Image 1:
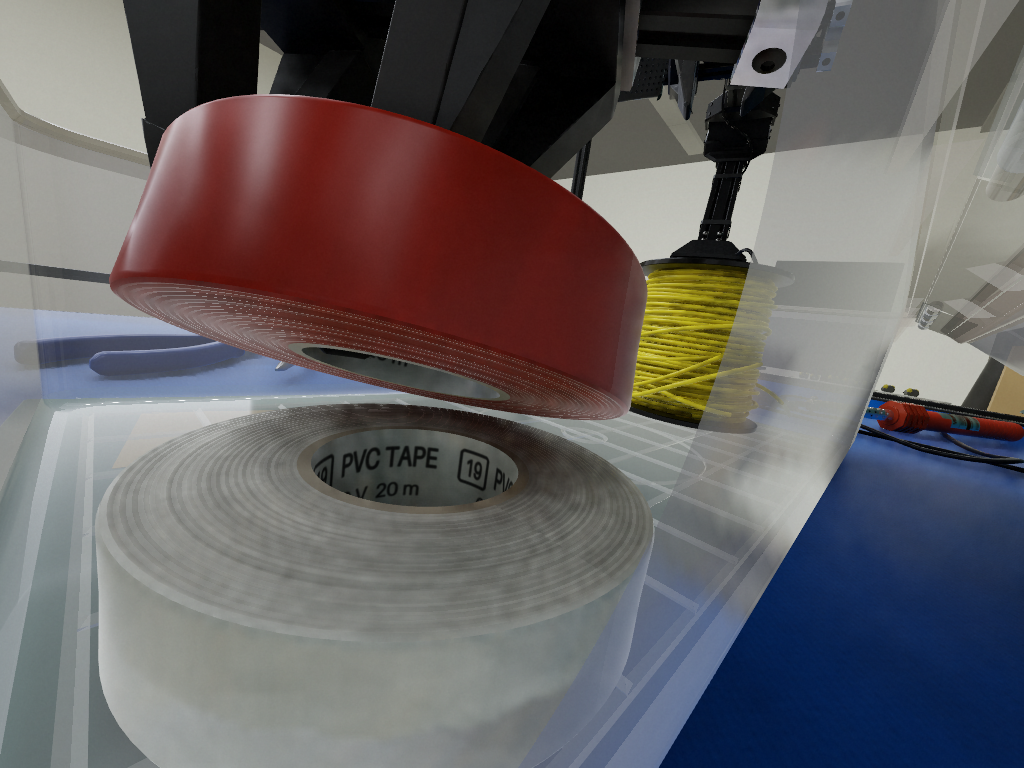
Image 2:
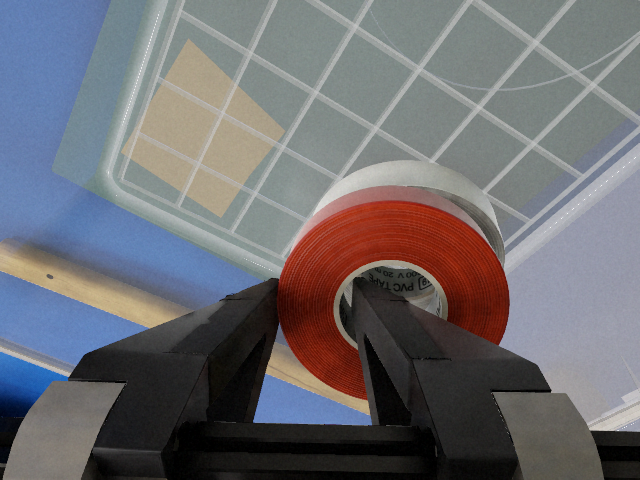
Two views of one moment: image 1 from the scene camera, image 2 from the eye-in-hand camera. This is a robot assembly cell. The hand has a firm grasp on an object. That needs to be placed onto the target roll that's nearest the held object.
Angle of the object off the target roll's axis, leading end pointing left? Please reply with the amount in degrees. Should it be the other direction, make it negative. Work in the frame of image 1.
7
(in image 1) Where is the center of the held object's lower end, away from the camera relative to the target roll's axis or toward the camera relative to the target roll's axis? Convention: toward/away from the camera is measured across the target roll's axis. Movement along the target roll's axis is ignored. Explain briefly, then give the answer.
Image 1: leading end at [406, 377], target roll at [420, 458]
Image 2: leading end at [388, 285], target roll at [402, 268]
Let g be the gap along the axis, d the offset away from image 1's camera, and s the offset to the right in image 1
s ≈ -3.7 mm
In image 1 it looks 13.2 mm out along the axis: 0.93 g + 0.36 d + 0.01 s = 13.2
In image 2 it looks 5.8 mm out along the axis: 0.68 g - 0.69 d - 0.23 s = 5.8
Solving: g = 12.3 mm, d = 5.0 mm
Answer: Away
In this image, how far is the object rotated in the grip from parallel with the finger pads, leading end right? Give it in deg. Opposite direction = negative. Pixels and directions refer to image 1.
6
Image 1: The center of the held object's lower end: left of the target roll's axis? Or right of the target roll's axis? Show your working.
Leading end at [406, 377], target roll at [420, 458]
Gap along the axis ≈ 12.3 mm
Pushed straight on, it lands at [399, 446]
Its miss has a component of 23.0 px left
Scale that way ≈ 6.14 px/mm
Offset = 23.0 / 6.14 = 3.7 mm
Answer: Left
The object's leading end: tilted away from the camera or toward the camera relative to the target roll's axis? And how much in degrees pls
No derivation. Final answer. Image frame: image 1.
Toward, 17°
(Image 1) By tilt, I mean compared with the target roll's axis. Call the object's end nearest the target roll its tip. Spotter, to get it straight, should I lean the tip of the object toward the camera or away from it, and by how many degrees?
Away from the camera, 17°
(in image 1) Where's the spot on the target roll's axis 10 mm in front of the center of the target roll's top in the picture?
[427, 399]
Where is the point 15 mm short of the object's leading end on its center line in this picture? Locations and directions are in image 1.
[426, 293]
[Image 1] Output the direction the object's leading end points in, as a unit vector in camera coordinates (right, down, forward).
[-0.19, 0.97, -0.15]
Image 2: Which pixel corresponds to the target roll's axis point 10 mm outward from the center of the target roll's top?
[403, 287]
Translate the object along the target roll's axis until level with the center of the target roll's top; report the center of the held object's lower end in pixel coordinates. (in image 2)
[387, 261]
